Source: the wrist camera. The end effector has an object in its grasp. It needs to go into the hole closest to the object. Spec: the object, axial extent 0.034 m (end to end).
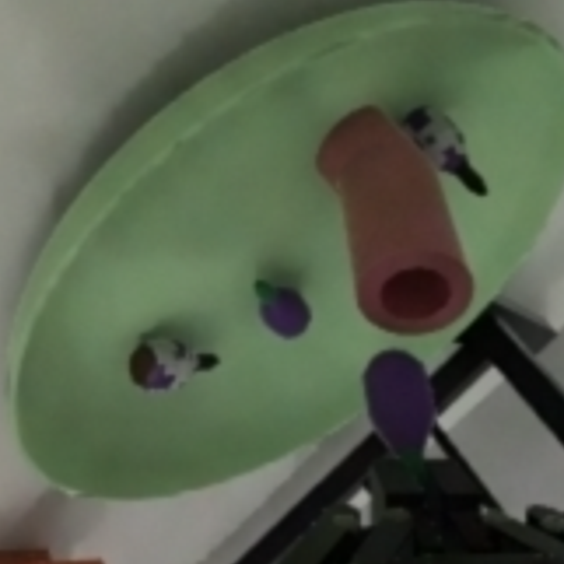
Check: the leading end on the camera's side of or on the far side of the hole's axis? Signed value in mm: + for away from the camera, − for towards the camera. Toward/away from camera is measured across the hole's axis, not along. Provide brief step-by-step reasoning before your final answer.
Leading end at (391, 361), hole at (415, 294)
Gap along the axis ≈ 11.2 mm
Pushed straight in, it lands at (384, 326)
Its miss has a component of 26.4 px away from the camera
Scale that way ≈ 2.94 px/mm
Offset = 26.4 / 2.94 = 9.0 mm
So: 9.0
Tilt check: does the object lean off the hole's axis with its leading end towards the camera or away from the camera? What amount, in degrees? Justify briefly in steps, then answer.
If it were straight, the object would be seen about 49° from end-on
It's seen about 56° from end-on
Its back end leans 56 - 49 = 7° away from the camera, so its leading end points towards the camera
So: 7 degrees towards
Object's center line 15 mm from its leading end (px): (403, 419)
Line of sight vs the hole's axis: 45 degrees
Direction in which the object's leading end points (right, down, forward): [-0.01, -0.60, 0.80]
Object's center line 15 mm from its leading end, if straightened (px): (402, 414)
